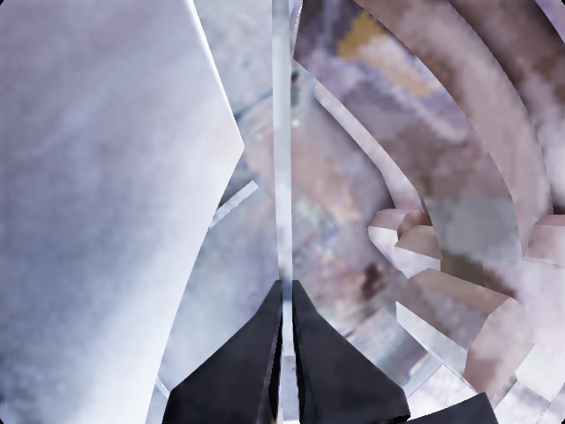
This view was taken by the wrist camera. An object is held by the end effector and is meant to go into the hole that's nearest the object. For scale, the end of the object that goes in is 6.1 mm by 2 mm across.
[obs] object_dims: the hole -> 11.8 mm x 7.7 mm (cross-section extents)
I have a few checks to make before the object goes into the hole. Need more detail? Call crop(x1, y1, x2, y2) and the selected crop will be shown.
crop(240, 300, 340, 400)
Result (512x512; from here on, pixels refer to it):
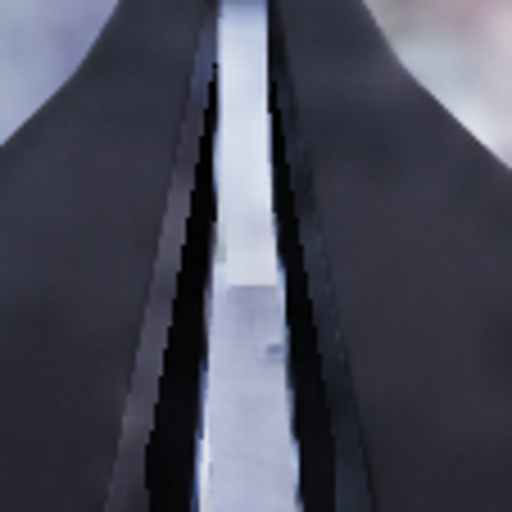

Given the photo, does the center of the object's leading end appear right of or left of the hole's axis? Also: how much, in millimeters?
left, 6 mm

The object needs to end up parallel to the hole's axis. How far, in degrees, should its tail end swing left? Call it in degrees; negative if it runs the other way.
0

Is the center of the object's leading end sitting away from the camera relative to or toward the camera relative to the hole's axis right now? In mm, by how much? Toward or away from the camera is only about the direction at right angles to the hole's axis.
away, 3 mm

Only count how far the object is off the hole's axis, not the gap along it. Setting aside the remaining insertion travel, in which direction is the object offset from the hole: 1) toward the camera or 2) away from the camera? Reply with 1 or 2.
2

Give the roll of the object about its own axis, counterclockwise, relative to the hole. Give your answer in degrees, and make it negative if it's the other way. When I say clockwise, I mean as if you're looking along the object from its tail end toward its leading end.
-5

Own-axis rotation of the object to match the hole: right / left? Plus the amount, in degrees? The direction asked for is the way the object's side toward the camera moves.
right, 5°

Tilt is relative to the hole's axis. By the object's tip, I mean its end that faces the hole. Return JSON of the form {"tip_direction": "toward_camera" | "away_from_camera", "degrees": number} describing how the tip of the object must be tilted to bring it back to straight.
{"tip_direction": "away_from_camera", "degrees": 3}

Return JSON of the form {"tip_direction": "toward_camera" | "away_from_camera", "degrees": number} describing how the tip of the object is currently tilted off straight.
{"tip_direction": "toward_camera", "degrees": 3}

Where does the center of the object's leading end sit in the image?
[253, 278]

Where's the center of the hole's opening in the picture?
[303, 328]

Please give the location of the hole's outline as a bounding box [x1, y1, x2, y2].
[252, 298, 355, 359]

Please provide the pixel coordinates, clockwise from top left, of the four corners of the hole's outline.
[252, 307], [346, 298], [355, 349], [258, 359]

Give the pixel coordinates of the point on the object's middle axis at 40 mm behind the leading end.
[250, 60]

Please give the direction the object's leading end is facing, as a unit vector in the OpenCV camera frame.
[0.03, 0.92, 0.39]

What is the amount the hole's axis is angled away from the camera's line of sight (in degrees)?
28°

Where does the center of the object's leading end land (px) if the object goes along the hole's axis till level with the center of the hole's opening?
[253, 310]
